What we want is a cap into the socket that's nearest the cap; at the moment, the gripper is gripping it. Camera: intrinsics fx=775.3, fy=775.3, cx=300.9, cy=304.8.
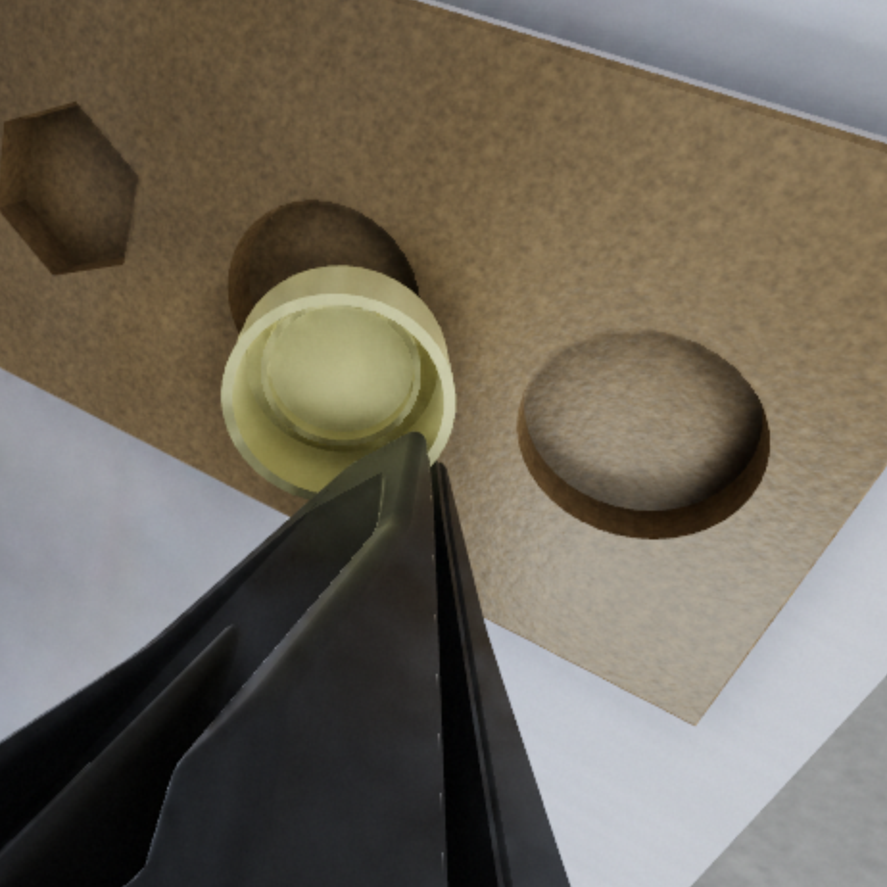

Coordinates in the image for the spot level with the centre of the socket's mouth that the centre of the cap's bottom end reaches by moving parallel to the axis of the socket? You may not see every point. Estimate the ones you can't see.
x=361, y=342

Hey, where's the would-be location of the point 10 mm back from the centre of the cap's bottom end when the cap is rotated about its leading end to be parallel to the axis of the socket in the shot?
x=316, y=391

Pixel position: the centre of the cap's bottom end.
x=341, y=363

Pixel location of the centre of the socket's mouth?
x=319, y=302

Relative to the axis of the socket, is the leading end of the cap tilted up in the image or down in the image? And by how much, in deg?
0°

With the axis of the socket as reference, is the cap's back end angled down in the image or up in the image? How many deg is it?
0°

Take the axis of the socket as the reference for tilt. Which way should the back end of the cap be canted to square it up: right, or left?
It should be canted left.

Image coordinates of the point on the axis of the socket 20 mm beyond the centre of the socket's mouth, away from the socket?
x=265, y=348

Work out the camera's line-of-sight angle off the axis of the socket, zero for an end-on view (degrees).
29°

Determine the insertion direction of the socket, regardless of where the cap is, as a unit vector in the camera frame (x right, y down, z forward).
[0.39, -0.31, 0.87]

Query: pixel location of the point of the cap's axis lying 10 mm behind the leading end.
x=337, y=394

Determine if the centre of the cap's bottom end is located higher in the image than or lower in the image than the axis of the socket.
lower

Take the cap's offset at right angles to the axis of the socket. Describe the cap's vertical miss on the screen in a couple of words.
Too far down
